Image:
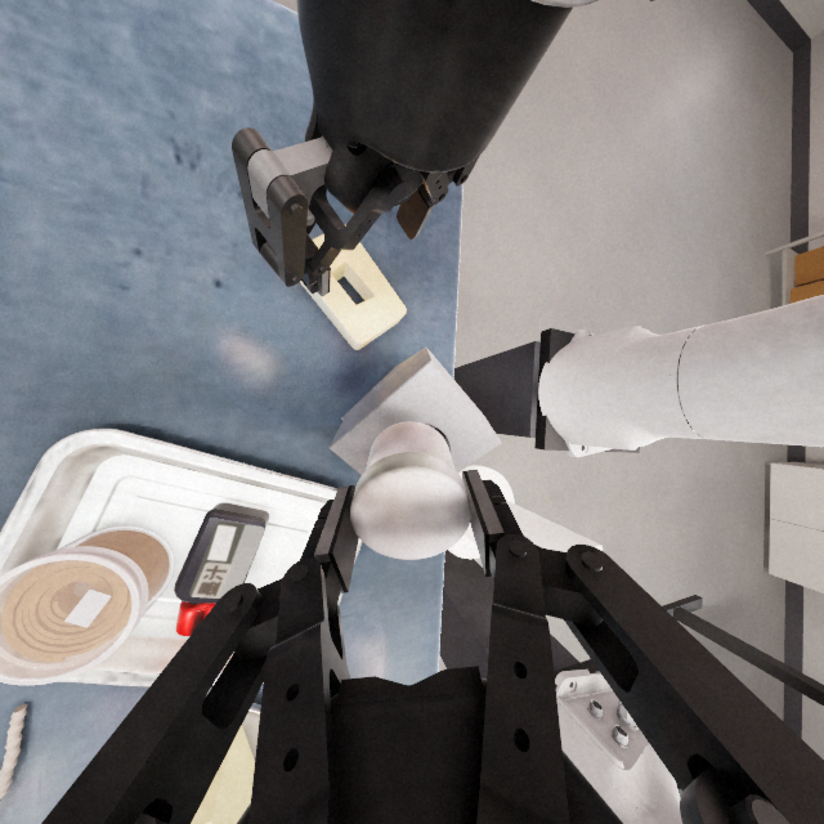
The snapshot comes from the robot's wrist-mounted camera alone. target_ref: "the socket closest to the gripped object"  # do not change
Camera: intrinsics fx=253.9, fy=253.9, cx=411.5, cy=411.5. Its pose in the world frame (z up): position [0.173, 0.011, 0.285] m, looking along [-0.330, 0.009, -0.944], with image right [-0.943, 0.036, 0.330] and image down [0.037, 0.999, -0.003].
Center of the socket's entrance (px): (416, 453)
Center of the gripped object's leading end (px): (409, 455)
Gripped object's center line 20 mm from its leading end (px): (410, 476)
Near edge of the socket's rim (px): (415, 422)
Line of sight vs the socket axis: 33.3°
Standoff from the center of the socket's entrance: 34.0 mm
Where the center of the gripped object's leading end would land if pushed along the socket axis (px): (409, 428)
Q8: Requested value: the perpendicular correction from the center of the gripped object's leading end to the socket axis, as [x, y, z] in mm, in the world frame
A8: [-6.8, 19.3, -6.5]
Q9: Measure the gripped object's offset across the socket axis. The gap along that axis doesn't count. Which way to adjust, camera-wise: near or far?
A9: Far.
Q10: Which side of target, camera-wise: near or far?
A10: Near.
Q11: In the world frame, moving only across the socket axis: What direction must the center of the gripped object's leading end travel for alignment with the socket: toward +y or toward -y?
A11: +y
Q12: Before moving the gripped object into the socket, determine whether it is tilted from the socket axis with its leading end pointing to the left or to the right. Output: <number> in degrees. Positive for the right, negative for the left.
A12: -0.2
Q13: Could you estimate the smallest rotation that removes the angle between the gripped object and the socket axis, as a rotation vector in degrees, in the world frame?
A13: [0, 0, 0]
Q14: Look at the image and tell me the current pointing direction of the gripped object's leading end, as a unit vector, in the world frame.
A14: [-0.30, -0.40, -0.87]
